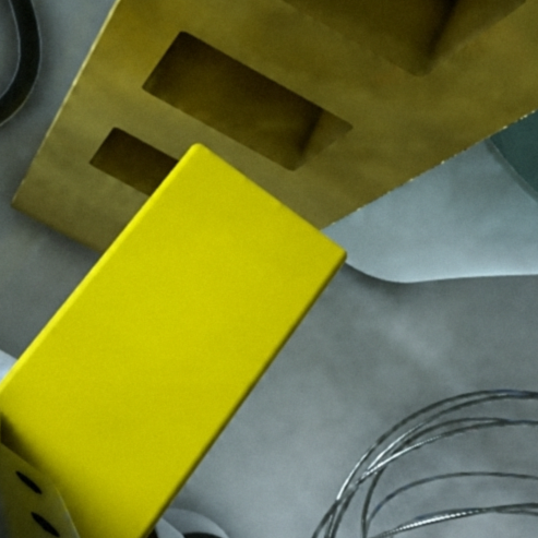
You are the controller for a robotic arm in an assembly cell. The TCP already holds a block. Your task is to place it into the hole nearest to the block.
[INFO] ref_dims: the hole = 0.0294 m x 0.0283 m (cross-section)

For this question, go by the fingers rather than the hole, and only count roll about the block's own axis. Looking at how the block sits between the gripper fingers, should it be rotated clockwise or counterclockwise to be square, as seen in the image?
Clockwise
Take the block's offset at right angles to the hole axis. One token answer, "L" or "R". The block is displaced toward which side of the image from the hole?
R
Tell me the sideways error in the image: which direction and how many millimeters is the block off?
Right, 10 mm
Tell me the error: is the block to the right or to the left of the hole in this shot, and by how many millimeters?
To the right, 10 millimeters
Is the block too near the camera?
No
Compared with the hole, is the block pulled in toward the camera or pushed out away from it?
Pushed out
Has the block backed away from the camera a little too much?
Yes
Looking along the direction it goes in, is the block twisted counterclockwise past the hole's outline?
Yes.
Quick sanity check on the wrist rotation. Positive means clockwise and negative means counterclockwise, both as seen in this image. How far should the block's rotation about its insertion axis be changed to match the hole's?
8°
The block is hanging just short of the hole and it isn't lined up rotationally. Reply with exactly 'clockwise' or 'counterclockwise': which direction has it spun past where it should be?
counterclockwise
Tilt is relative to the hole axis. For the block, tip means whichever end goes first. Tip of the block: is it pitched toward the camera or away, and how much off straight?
Away, 6°
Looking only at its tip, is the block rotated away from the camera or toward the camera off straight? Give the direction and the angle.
Away from the camera, 6°
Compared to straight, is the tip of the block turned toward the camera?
No
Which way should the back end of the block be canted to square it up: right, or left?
It should be canted right.
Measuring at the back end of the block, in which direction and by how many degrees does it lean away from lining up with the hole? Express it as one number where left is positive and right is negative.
+11°
